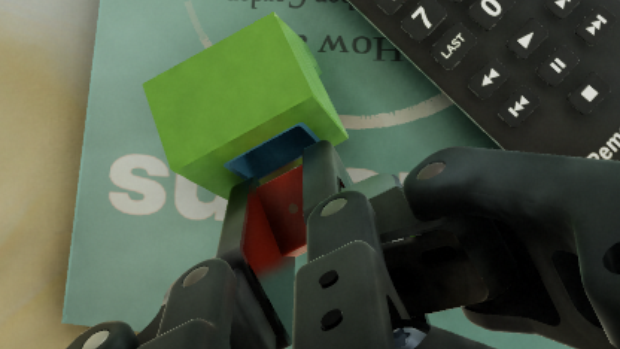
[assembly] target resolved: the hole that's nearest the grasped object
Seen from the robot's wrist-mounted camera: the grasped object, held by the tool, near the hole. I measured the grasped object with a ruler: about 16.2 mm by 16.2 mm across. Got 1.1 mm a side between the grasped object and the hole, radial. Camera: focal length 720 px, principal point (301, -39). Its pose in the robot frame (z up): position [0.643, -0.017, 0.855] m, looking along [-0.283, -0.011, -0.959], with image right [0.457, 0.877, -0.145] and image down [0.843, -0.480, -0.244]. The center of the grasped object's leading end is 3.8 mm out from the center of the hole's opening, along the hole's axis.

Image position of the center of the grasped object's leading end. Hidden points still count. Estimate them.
(287, 178)

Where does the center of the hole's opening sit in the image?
(275, 154)

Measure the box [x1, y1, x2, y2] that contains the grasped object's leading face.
[248, 159, 323, 195]

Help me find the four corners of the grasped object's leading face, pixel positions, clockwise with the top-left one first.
(248, 190), (310, 159), (323, 166), (266, 195)

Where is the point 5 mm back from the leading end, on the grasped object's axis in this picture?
(295, 198)

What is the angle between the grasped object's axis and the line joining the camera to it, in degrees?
79

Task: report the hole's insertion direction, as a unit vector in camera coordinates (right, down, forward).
[-0.40, -0.74, 0.54]

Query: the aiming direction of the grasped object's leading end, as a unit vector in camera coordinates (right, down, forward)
[-0.40, -0.81, 0.43]

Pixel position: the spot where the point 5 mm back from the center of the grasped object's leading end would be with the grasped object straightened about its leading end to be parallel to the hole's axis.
(295, 197)

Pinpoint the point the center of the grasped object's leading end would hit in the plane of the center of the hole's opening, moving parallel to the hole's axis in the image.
(281, 164)

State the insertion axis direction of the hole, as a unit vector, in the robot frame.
[-0.96, 0.00, -0.28]

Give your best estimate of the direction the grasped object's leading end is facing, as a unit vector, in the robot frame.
[-0.99, 0.03, -0.16]

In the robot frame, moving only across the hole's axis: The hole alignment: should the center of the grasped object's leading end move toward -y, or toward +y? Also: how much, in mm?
1.0 mm +y

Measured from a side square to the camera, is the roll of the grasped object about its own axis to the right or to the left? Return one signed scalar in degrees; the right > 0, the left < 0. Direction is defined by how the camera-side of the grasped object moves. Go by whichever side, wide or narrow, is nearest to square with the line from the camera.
-10

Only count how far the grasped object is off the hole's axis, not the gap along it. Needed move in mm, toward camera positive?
7.7 mm

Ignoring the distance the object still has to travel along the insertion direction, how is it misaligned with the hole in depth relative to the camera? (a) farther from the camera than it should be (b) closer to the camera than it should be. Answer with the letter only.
a

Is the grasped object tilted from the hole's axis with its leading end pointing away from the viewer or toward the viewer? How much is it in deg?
8 degrees toward

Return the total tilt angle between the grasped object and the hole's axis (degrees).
8
